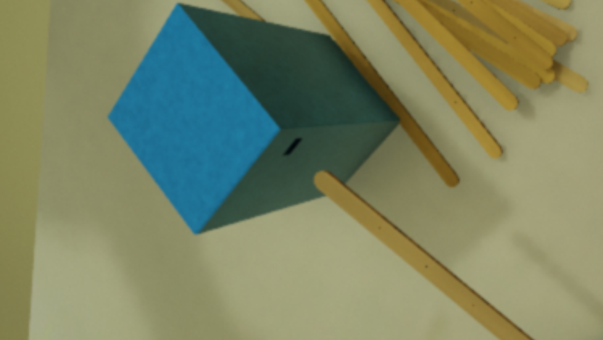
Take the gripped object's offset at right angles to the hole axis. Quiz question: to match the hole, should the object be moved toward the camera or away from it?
Away from it

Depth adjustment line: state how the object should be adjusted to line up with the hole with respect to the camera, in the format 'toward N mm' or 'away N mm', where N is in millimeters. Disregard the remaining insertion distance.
away 4.2 mm

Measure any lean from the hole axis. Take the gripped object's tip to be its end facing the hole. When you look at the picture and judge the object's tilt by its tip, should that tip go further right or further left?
The tip should go further right.
